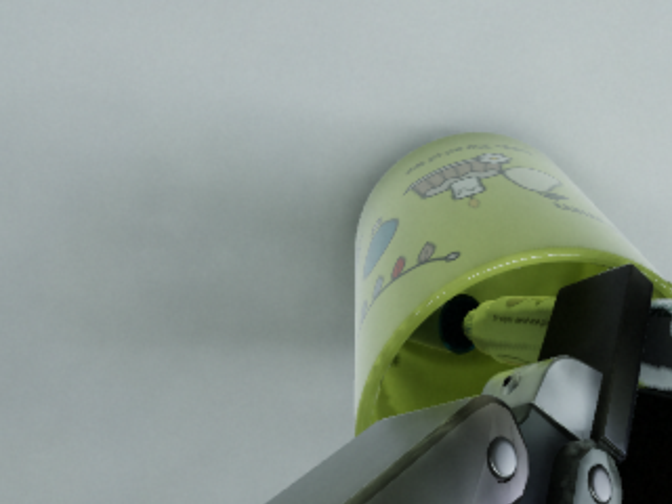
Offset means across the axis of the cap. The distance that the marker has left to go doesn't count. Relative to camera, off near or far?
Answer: Near
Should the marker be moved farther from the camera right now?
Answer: Yes
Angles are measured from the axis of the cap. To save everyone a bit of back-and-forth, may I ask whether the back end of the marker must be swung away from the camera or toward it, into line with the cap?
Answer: Away
